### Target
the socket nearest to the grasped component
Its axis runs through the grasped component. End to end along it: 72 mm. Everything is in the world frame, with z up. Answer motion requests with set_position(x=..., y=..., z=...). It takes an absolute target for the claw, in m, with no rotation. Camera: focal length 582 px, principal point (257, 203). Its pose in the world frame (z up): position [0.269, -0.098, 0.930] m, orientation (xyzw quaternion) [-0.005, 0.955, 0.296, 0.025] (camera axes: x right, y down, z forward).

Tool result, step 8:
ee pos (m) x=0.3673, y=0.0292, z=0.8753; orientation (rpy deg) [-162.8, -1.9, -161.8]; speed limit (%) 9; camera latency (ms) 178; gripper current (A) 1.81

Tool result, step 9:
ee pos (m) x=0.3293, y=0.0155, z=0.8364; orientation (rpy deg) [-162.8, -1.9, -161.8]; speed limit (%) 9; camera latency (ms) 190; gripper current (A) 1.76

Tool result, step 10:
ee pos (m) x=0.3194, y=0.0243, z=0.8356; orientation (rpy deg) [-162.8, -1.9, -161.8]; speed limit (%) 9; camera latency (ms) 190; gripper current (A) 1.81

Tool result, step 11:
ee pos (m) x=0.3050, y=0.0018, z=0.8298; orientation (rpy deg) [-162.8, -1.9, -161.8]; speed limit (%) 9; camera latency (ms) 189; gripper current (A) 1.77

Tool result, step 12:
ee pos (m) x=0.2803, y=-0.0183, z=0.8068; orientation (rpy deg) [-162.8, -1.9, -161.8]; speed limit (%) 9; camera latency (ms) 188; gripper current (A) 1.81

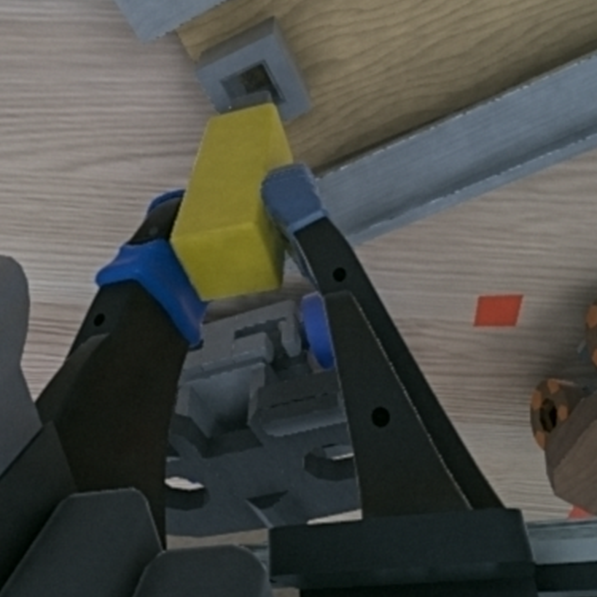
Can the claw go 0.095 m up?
set_position(x=0.2803, y=-0.0183, z=0.9018)
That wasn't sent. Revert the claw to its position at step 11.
set_position(x=0.3050, y=0.0018, z=0.8298)
